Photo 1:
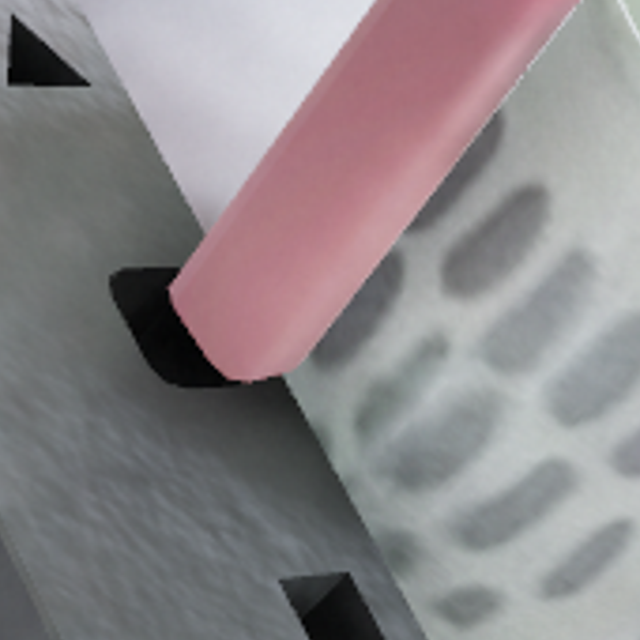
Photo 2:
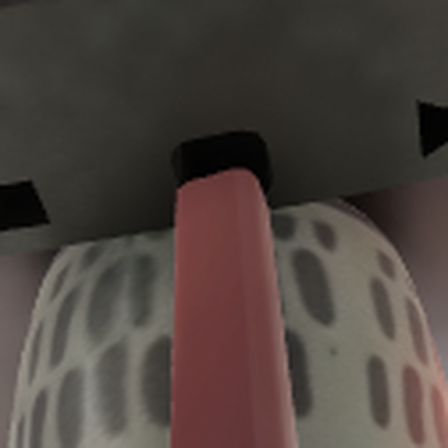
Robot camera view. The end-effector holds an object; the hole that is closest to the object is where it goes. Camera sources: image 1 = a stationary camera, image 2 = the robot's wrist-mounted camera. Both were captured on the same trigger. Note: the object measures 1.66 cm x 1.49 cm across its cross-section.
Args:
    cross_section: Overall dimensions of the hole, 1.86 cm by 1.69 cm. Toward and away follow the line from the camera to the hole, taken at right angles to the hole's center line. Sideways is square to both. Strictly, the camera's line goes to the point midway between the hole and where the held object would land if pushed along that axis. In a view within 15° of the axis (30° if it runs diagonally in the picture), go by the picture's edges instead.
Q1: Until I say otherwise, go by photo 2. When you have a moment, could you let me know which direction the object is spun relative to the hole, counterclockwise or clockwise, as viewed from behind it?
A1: Counterclockwise
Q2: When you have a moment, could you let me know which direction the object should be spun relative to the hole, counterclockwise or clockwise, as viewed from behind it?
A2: Clockwise
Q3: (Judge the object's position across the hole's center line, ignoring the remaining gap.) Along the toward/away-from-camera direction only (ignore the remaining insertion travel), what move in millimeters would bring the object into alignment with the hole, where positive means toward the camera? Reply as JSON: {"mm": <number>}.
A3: {"mm": 7}
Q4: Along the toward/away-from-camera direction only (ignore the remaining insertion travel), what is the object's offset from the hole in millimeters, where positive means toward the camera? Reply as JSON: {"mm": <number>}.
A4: {"mm": -7}
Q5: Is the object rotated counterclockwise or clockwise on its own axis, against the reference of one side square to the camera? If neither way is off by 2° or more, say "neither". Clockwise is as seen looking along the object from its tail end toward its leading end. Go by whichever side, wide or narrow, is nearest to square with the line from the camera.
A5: counterclockwise
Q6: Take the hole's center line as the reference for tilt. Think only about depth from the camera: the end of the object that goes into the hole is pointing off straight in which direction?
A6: Away from the camera
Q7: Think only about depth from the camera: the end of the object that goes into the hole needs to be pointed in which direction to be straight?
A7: Toward the camera
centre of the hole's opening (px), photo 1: (179, 327)
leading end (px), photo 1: (236, 324)
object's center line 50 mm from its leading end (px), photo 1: (431, 61)
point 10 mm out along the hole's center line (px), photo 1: (223, 277)
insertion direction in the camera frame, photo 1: [-0.49, 0.61, 0.62]
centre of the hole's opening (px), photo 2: (222, 169)
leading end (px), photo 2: (222, 205)
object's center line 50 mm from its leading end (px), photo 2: (232, 394)
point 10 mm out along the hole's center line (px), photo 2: (224, 203)
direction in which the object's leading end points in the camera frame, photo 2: [0.00, -0.45, 0.89]
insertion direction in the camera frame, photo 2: [-0.01, -0.55, 0.84]
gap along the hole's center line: 0.002 m
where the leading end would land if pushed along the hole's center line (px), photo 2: (222, 197)
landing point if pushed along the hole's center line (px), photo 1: (226, 335)
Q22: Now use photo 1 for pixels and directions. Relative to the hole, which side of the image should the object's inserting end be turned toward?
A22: Left
